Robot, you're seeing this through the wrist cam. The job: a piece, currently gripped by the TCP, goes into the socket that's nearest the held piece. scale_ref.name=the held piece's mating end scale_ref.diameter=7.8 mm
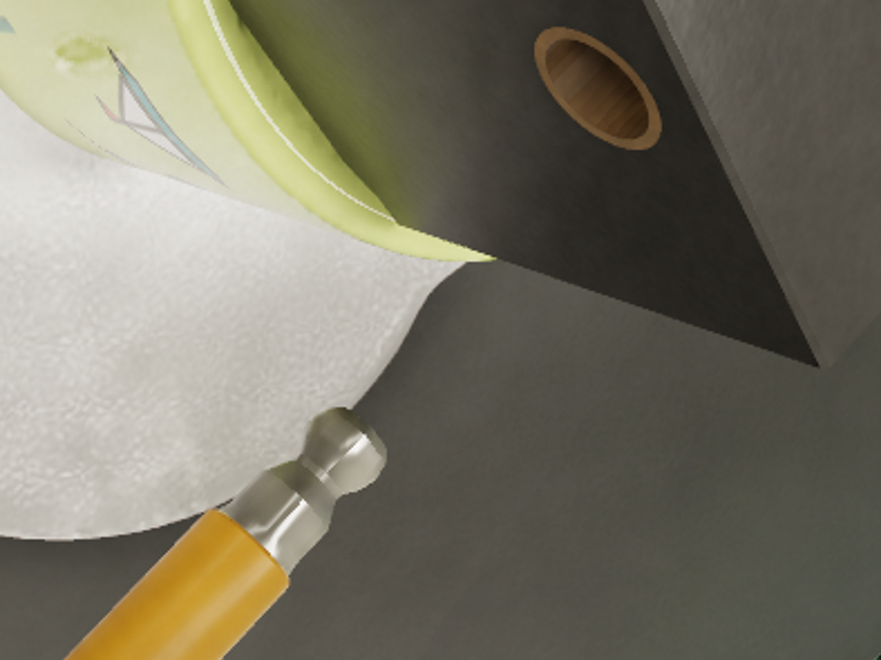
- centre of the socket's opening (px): (596, 90)
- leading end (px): (362, 428)
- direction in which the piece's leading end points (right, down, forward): [0.68, -0.71, 0.17]
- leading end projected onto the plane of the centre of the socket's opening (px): (598, 175)
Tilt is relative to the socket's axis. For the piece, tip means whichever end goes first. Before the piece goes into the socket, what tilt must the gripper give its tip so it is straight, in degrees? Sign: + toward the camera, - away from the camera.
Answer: +5°
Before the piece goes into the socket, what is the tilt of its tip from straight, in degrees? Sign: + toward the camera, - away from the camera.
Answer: -5°
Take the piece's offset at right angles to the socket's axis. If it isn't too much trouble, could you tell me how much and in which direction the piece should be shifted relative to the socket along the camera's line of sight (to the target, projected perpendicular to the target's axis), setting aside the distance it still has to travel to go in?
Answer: 9.1 mm toward the camera
